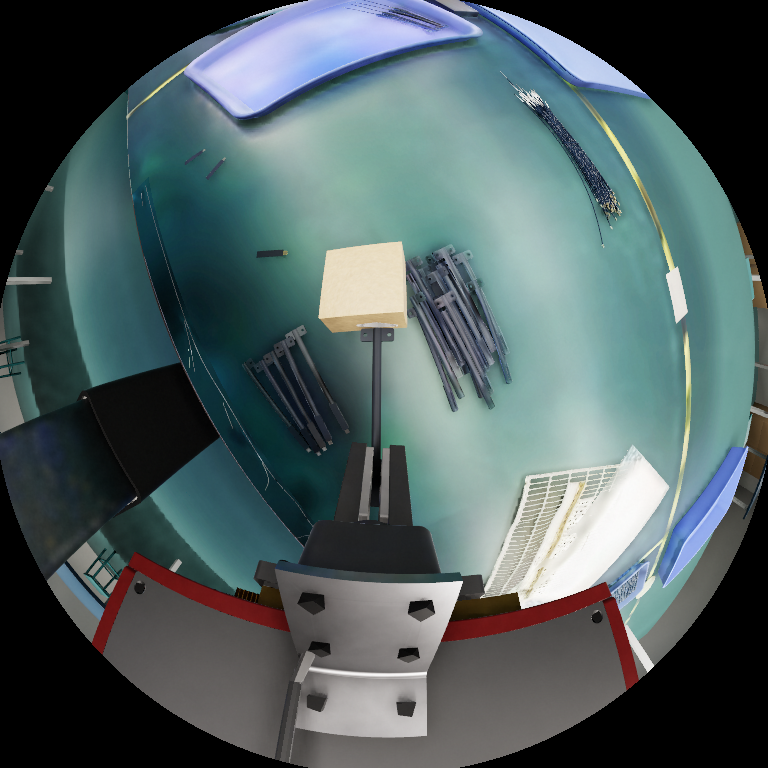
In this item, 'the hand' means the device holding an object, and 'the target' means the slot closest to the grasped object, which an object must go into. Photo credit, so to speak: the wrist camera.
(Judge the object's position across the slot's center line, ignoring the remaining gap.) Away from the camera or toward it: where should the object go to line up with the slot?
Away from it
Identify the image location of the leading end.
[377, 328]
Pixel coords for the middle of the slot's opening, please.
[377, 325]
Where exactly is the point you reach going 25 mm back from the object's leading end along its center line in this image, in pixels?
[376, 373]
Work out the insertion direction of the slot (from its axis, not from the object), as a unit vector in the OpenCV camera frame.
[0.01, -0.98, 0.20]
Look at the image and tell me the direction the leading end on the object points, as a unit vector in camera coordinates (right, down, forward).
[0.01, -0.98, 0.18]
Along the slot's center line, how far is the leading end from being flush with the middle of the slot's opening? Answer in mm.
3.6 mm
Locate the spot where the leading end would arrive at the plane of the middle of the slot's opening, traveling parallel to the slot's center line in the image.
[377, 322]
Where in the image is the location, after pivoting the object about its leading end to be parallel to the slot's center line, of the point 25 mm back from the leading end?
[376, 373]
